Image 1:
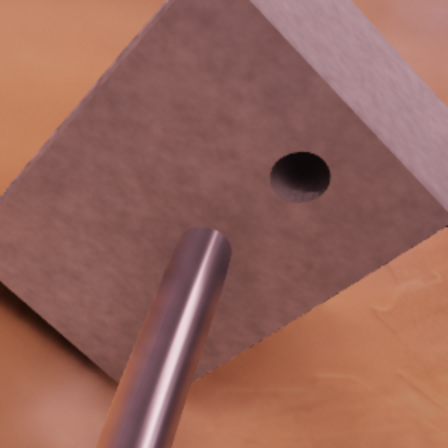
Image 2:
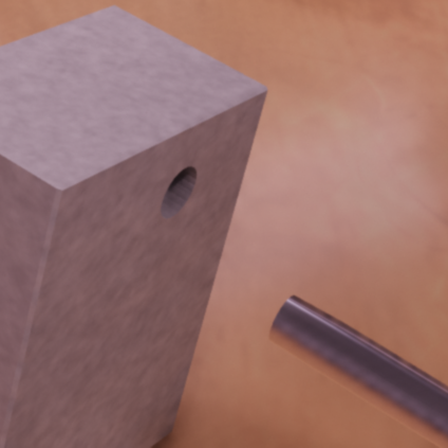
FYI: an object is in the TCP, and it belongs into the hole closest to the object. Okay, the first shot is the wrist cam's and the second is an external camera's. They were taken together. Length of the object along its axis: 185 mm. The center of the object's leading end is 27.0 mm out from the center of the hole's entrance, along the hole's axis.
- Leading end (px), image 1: (203, 249)
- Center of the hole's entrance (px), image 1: (299, 177)
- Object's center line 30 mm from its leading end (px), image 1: (152, 406)
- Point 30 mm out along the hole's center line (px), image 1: (264, 284)
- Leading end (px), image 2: (282, 318)
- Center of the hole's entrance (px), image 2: (178, 192)
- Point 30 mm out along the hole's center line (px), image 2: (334, 283)
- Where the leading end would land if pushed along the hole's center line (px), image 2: (142, 233)
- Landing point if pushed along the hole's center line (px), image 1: (243, 160)

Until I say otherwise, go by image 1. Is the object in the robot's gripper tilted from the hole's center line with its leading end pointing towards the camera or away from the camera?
Towards

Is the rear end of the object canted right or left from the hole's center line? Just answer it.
Right

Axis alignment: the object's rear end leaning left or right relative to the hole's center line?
Right
